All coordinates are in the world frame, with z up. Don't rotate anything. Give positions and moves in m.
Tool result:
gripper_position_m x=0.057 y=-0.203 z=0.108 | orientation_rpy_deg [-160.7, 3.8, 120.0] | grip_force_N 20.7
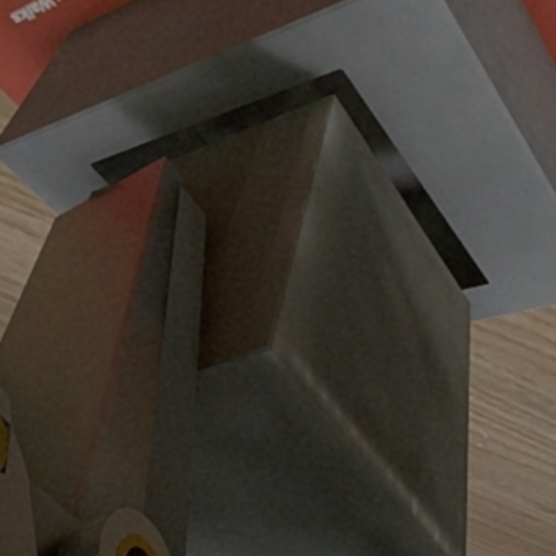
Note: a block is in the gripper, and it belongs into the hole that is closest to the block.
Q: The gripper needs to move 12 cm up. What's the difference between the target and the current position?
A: x=0.000 y=0.000 z=0.120
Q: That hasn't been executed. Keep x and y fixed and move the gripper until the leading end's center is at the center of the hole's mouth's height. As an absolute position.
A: x=0.057 y=-0.203 z=0.100
